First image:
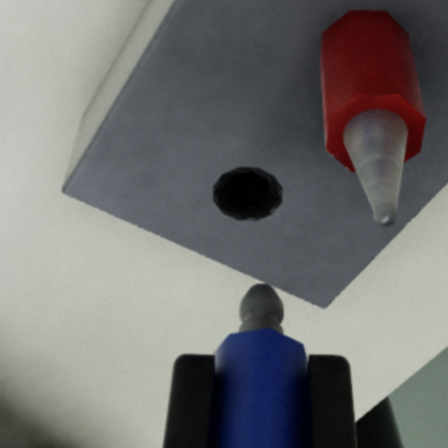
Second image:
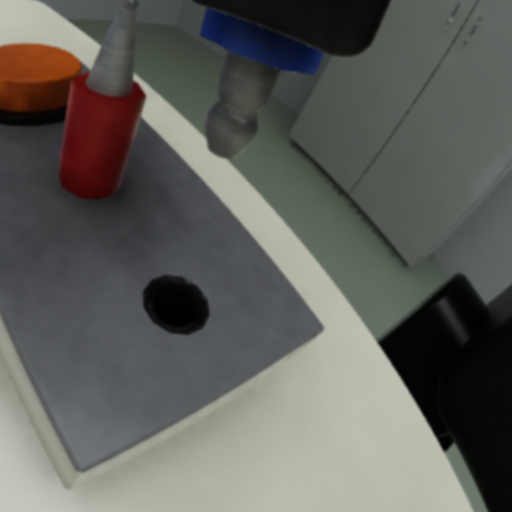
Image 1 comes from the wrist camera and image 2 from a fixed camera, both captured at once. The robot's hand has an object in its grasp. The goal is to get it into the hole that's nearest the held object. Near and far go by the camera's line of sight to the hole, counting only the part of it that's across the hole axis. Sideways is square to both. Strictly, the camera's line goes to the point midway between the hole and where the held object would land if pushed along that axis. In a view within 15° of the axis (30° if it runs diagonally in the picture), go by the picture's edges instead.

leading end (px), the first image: (261, 292)
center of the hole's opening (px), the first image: (247, 194)
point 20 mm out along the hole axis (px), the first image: (245, 258)
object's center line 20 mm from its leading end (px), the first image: (260, 372)
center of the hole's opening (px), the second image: (176, 303)
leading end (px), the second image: (221, 151)
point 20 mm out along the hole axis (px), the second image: (212, 242)
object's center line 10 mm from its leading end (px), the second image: (241, 97)
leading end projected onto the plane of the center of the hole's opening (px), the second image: (160, 280)
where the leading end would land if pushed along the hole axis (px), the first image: (264, 174)
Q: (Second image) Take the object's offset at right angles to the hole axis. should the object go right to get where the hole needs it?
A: yes
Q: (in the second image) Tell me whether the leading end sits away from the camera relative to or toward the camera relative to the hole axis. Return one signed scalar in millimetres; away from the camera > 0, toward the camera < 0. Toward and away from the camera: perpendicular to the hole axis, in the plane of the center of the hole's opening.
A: 3.8
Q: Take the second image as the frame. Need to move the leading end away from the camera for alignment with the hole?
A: no
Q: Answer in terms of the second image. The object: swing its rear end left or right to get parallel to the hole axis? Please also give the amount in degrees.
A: 4.6° right
